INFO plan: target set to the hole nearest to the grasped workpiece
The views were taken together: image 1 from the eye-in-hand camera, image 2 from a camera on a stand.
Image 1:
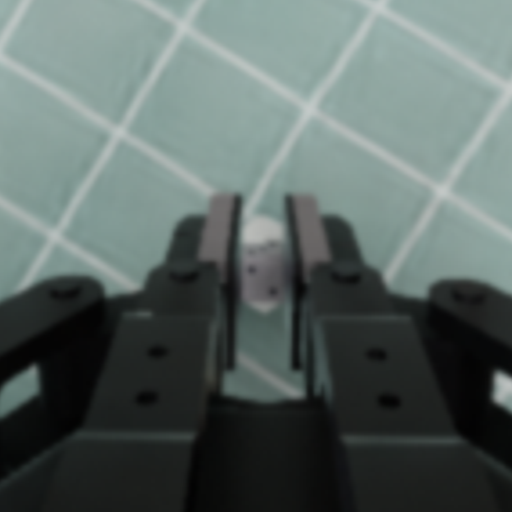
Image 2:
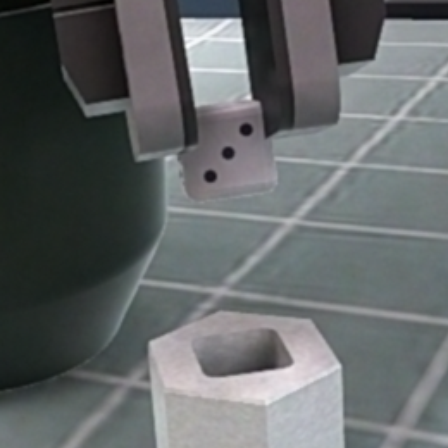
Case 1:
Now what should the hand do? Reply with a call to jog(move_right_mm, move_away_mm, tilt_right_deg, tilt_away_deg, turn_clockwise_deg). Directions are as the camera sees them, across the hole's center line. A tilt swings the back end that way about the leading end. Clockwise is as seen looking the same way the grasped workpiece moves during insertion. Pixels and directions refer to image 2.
jog(0.2, 1.7, 4, -14, -5)
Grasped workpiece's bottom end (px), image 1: x=262, y=264
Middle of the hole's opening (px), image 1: x=263, y=264
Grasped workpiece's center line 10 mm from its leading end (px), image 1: x=262, y=278
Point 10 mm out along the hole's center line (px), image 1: x=262, y=267
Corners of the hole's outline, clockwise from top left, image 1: x=239, y=242, x=284, y=240, x=286, y=285, x=242, y=287
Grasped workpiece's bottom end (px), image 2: x=229, y=194
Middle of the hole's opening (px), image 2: x=241, y=352
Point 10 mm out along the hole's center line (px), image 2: x=236, y=284
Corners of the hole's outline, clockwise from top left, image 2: x=187, y=338, x=274, y=326, x=297, y=366, x=205, y=379
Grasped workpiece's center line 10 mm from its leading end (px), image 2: x=219, y=115
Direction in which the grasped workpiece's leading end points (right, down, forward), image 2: [0.15, 0.98, 0.12]
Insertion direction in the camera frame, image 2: [0.11, 0.93, 0.35]
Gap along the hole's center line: 23.2 mm
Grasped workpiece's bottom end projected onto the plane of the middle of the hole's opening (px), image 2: x=239, y=358
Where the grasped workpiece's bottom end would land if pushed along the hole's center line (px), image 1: x=264, y=258
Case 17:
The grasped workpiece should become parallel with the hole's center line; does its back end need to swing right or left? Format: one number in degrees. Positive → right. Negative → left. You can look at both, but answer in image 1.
-2
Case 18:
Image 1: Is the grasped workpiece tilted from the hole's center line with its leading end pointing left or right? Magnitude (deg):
Left, 2°
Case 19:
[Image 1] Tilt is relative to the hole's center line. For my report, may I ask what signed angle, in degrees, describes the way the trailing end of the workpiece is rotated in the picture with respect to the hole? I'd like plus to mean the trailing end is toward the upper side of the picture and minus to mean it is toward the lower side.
-14°
